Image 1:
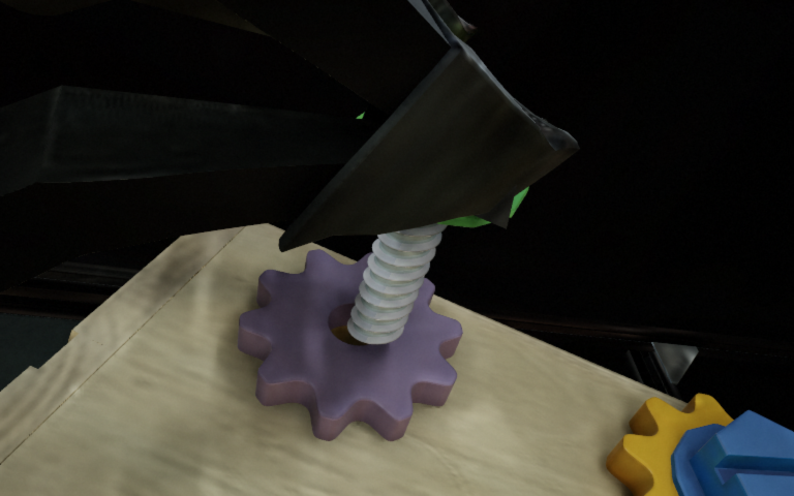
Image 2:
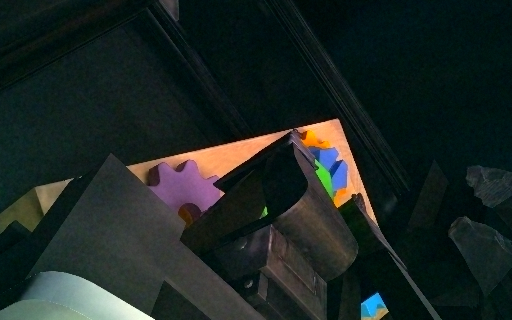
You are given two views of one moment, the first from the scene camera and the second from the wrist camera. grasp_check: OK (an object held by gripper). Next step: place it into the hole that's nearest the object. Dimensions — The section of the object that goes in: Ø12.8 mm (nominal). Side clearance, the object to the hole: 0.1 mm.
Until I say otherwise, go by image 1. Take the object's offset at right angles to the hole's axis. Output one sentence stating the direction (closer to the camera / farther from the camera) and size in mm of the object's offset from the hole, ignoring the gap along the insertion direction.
The object is 5.4 mm closer to the camera.
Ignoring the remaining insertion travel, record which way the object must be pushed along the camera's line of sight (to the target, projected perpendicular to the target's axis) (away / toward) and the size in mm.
Away, 5.4 mm
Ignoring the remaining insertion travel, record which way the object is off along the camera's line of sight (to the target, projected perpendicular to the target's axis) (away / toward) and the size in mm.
Toward, 5.4 mm
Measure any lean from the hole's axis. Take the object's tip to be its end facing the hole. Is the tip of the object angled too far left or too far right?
Too far left
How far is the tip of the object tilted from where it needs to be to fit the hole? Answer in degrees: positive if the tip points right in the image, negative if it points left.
-3°
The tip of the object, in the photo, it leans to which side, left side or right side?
left
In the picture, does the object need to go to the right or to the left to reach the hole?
It needs to go to the left.
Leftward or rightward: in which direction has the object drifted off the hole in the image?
Rightward
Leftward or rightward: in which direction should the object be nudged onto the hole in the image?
Leftward
